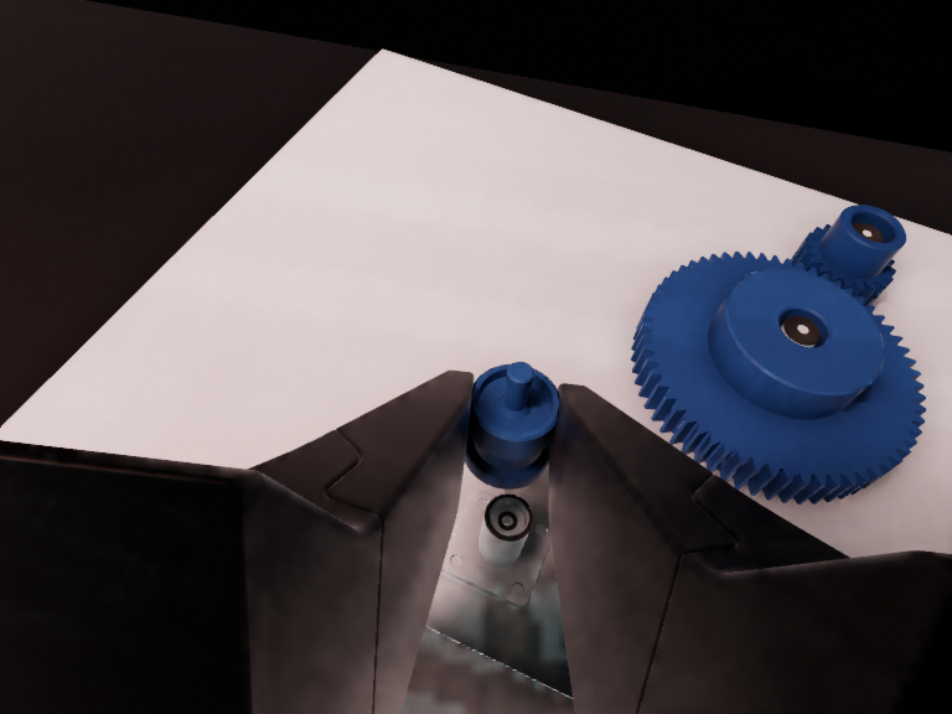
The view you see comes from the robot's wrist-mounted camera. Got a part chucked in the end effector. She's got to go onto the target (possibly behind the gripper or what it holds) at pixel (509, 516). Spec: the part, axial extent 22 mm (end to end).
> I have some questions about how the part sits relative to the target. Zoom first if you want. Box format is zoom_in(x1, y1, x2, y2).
zoom_in(400, 340, 680, 620)
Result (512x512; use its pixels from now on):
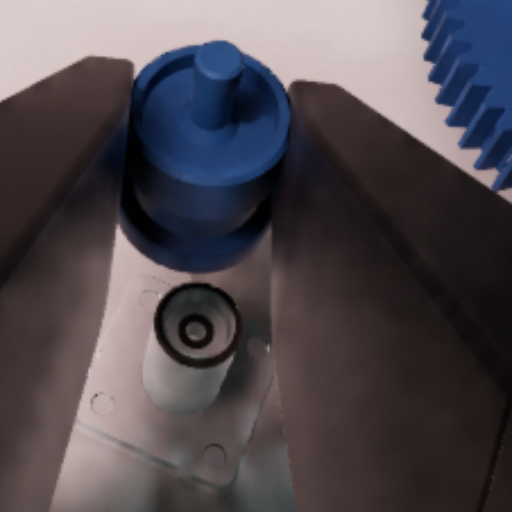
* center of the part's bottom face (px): (193, 200)
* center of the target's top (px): (199, 322)
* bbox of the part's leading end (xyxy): [112, 131, 274, 276]
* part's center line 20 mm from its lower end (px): (217, 72)
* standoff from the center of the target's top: 11.5 mm
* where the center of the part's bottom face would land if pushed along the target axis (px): (179, 253)
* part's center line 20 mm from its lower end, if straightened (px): (224, 81)

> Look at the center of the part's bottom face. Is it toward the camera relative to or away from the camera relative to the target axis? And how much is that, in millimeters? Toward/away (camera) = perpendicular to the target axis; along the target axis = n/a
away, 6.1 mm

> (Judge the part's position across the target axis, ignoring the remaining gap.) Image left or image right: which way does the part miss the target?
Image left

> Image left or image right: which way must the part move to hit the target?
Image right
